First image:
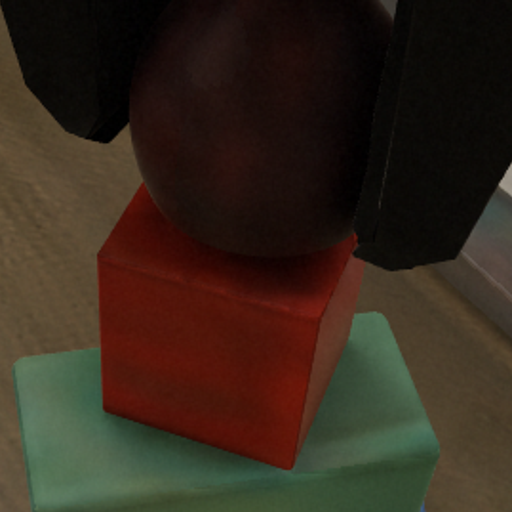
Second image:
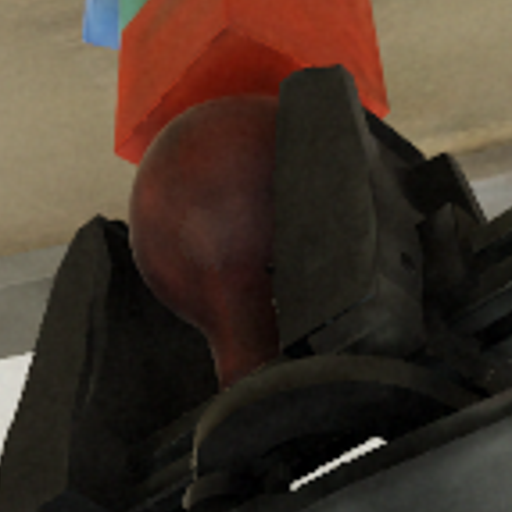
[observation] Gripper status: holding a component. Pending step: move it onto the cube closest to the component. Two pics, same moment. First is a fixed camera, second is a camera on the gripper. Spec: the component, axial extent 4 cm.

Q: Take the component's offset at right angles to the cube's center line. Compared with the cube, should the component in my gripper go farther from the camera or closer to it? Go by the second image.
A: It should go closer to the camera.
